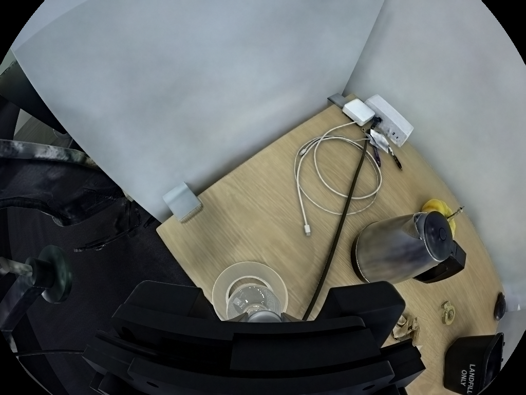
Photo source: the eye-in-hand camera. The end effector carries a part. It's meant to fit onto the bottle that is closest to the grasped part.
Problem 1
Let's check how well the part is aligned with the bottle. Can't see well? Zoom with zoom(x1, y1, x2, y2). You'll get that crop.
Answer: zoom(220, 260, 320, 360)
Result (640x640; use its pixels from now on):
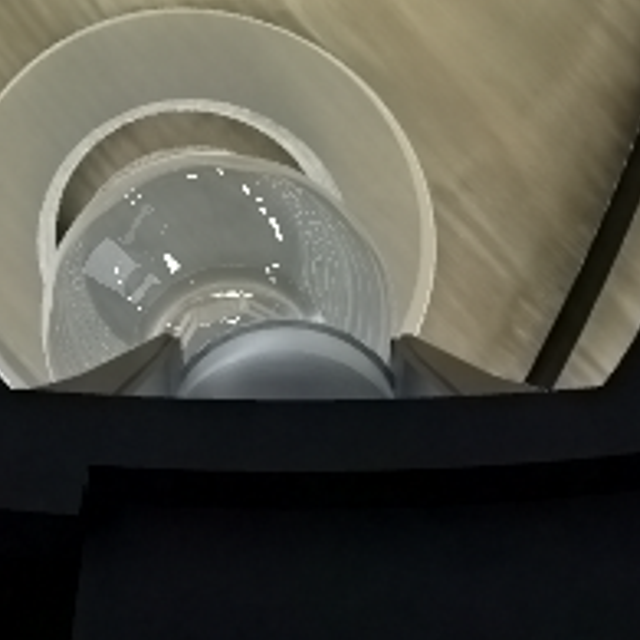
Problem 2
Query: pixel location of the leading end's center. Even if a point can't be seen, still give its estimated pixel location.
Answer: [285, 429]
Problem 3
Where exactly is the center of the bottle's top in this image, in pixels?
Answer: [239, 375]
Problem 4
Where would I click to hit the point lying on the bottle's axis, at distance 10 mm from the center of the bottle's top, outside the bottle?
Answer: [244, 388]
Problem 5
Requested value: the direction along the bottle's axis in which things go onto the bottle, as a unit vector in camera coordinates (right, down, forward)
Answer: [-0.10, 0.39, 0.91]
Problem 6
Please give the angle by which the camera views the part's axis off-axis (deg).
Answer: 19 degrees
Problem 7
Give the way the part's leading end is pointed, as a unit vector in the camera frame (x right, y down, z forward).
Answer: [0.01, 0.31, 0.95]
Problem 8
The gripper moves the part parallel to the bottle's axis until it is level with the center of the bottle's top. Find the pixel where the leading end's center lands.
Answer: [260, 376]
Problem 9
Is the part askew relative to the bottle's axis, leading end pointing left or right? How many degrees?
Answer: right, 6 degrees
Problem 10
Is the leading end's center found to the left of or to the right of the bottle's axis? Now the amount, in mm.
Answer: right, 3 mm
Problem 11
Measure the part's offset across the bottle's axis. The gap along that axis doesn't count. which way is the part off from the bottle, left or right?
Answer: right
